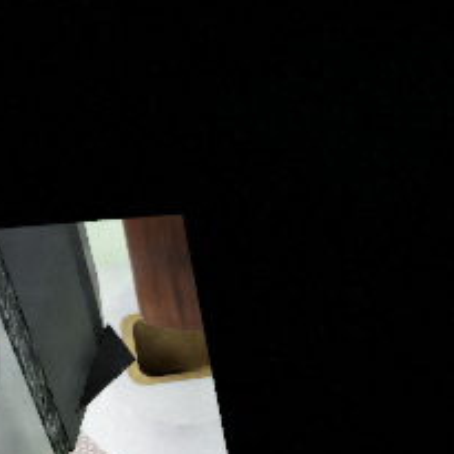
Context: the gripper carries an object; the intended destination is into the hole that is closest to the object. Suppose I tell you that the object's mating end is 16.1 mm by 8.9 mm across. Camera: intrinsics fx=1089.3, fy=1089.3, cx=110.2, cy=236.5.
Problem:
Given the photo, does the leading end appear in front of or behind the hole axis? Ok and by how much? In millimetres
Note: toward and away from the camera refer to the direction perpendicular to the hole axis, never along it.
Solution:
3 mm behind
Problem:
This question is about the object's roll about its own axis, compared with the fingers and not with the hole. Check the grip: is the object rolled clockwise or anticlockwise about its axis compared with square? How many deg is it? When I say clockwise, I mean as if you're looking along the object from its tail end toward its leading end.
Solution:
14° clockwise
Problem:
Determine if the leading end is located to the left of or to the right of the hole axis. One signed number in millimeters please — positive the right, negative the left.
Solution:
-1
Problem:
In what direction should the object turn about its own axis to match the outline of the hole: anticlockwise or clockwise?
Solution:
Anticlockwise
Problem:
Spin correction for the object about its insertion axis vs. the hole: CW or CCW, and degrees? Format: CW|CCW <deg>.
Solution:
CCW 19
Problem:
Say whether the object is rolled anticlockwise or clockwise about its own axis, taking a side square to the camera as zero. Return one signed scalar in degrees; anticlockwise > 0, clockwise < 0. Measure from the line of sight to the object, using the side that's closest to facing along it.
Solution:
-17
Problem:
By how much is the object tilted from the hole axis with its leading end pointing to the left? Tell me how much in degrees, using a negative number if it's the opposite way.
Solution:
-6
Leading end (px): (183, 313)
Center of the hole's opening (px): (184, 342)
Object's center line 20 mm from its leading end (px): (176, 265)
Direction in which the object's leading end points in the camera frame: [0.13, 0.50, 0.86]
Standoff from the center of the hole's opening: 8 mm
